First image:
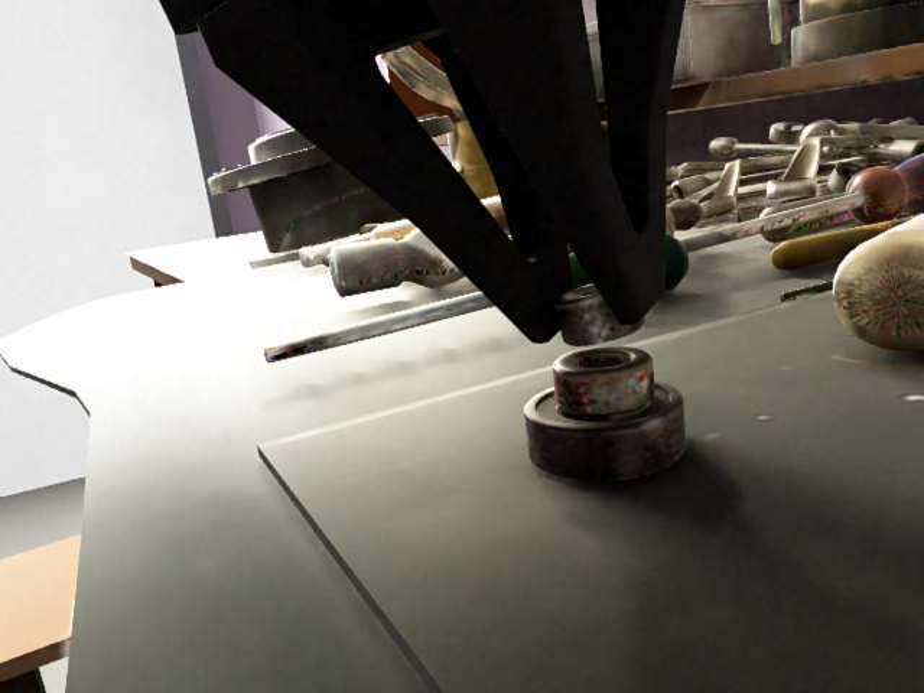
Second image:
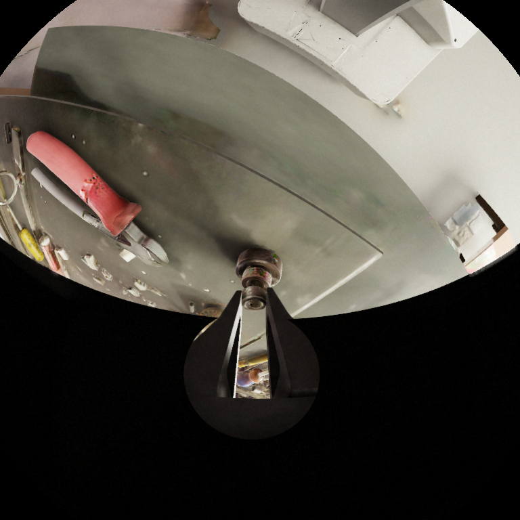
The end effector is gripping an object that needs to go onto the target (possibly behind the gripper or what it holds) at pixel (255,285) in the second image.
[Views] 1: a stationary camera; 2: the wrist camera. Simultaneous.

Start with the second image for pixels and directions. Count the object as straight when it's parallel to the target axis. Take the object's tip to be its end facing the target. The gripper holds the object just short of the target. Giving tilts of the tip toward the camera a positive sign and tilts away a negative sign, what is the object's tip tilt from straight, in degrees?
-3°
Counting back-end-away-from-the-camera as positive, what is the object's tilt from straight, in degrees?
-3 degrees
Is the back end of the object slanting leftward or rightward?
It slants rightward.
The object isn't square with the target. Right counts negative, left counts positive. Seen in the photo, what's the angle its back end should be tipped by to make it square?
9°
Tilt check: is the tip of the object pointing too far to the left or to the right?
left
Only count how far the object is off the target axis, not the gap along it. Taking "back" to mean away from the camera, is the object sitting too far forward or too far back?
too far back
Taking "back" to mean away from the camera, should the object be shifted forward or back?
forward
